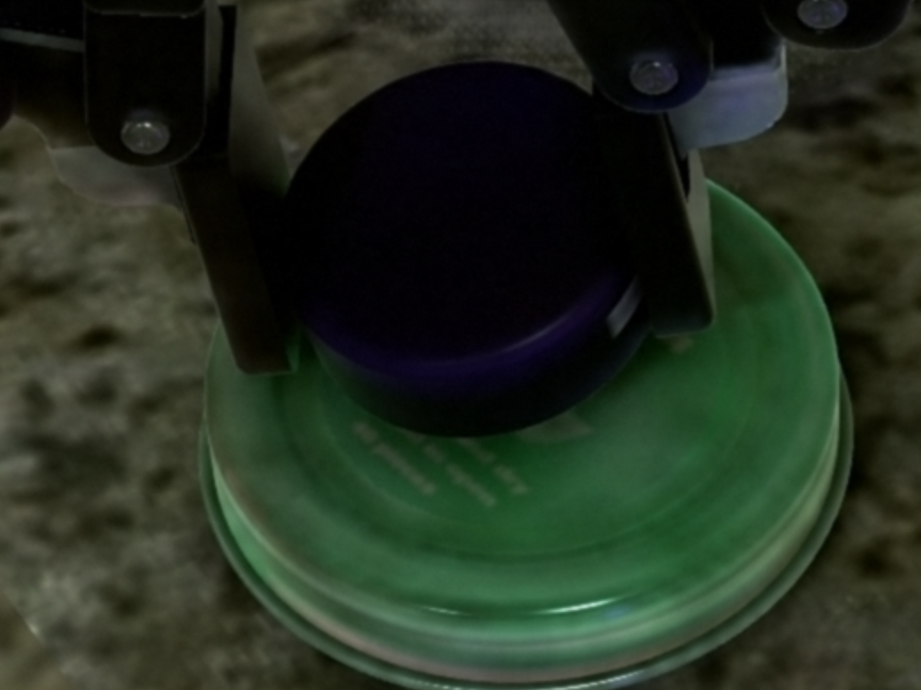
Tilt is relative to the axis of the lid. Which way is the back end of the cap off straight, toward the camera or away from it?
Toward the camera, by 8°.
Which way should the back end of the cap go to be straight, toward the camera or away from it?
Away from the camera, by 8°.
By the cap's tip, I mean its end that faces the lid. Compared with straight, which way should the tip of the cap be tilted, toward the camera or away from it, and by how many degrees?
Toward the camera, 8°
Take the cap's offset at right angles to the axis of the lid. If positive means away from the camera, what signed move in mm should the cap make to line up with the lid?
-6 mm
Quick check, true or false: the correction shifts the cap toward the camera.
True
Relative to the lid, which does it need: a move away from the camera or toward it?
toward
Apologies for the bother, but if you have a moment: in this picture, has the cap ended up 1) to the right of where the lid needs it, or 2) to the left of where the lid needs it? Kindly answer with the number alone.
2
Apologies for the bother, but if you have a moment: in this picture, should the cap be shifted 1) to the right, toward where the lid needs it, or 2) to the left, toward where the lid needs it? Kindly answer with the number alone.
1
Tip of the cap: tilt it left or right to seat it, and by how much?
Left by 10°
